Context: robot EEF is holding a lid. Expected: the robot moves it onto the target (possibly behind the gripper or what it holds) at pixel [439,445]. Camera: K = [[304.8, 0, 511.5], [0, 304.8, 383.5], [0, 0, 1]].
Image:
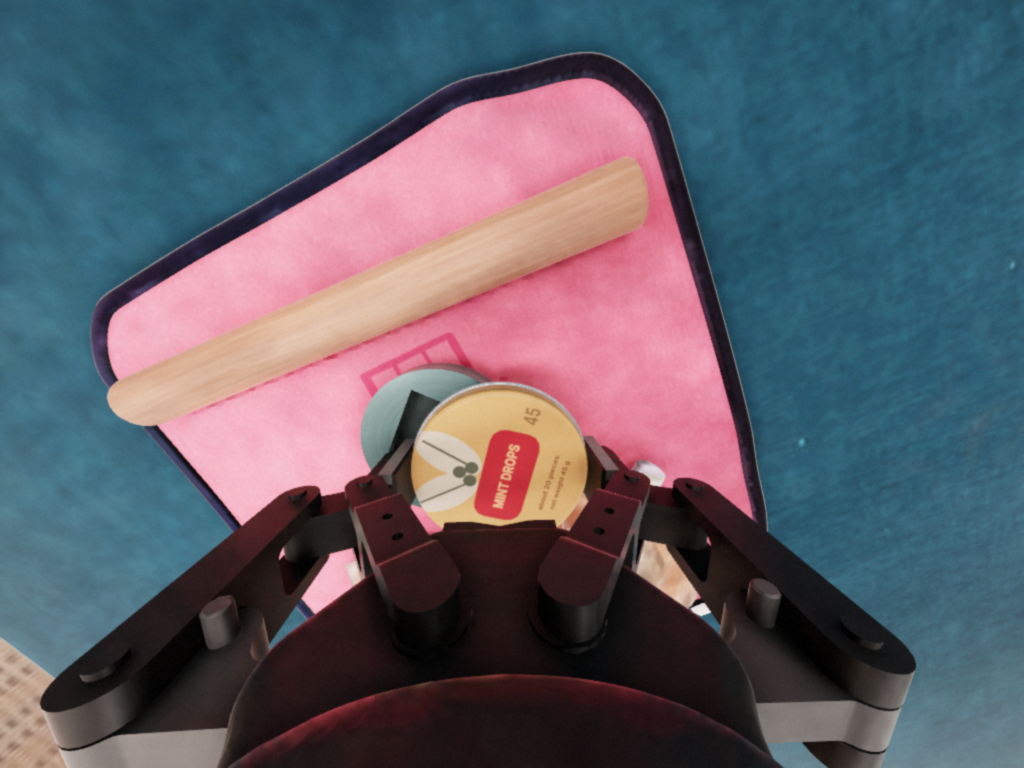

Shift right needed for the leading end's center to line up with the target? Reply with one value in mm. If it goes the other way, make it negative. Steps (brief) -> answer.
Leading end at (500, 464), target at (439, 445)
Gap along the axis ≈ 7.0 mm
Pushed straight on, it lands at (501, 456)
Its miss has a component of 62.6 px right
Scale that way ≈ 2.13 px/mm
Offset = 62.6 / 2.13 = 29.4 mm
Answer: -29.4
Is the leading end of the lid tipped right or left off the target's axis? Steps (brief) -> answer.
Leading end at (500, 464)
10 mm back along its center line: (500, 476)
If it were straight, that would be at (498, 477)
The difference has a component of 1.1 px right
At about 2.37 px/mm, that's 1.1 / 2.37 = 0.5 mm
Its rear end leans asin(0.5 / 10) = 3° that way, so its leading end points left
Answer: left
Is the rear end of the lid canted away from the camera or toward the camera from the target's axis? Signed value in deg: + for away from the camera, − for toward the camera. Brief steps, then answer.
Leading end at (500, 464)
10 mm back along its center line: (500, 476)
If it were straight, that would be at (498, 477)
The difference has a component of 0.8 px toward the camera
At about 2.08 px/mm, that's 0.8 / 2.08 = 0.4 mm
Its rear end leans asin(0.4 / 10) = 2° that way, so its leading end points away from the camera
Answer: -2
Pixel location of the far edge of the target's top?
(422, 508)
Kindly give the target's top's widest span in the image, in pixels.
158
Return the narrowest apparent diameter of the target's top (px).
138
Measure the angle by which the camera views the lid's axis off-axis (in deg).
30
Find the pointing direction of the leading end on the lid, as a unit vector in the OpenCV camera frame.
[-0.04, -0.27, 0.96]
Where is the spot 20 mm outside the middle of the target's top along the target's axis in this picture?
(426, 469)
